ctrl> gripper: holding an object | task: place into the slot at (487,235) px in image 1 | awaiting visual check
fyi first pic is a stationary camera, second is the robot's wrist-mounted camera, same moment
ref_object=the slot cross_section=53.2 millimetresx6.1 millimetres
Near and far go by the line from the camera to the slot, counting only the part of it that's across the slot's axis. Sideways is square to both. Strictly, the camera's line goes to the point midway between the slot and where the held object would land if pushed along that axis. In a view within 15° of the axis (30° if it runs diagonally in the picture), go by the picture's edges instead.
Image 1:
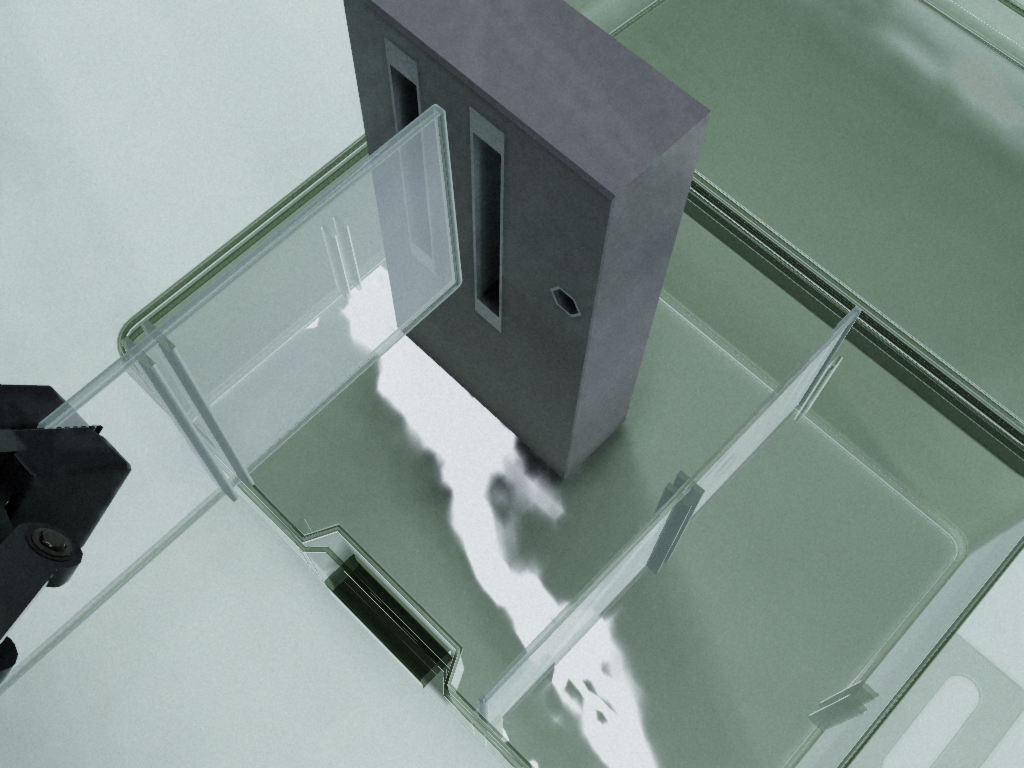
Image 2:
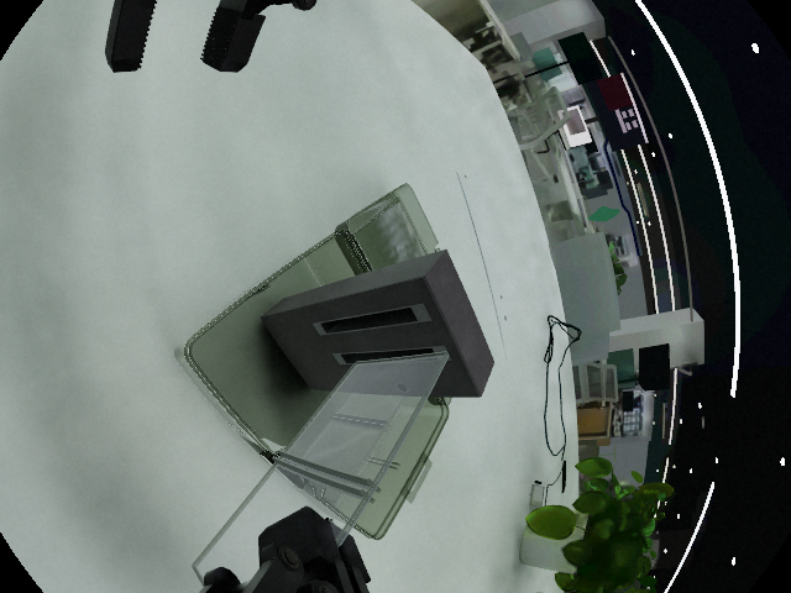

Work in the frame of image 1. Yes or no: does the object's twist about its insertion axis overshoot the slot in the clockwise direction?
No
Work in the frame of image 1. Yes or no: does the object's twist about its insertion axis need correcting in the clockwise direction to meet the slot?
Yes
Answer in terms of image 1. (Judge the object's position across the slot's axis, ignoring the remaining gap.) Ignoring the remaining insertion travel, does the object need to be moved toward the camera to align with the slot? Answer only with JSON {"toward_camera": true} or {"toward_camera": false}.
{"toward_camera": false}
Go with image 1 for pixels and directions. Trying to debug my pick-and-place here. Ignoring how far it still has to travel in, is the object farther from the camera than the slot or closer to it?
Closer
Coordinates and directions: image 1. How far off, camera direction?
10.1 mm too close to the camera.
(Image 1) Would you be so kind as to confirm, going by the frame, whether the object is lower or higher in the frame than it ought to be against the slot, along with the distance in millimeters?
Higher, 8.1 mm
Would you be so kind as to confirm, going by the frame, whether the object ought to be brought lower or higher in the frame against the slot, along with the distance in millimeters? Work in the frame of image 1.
Lower, 8.1 mm
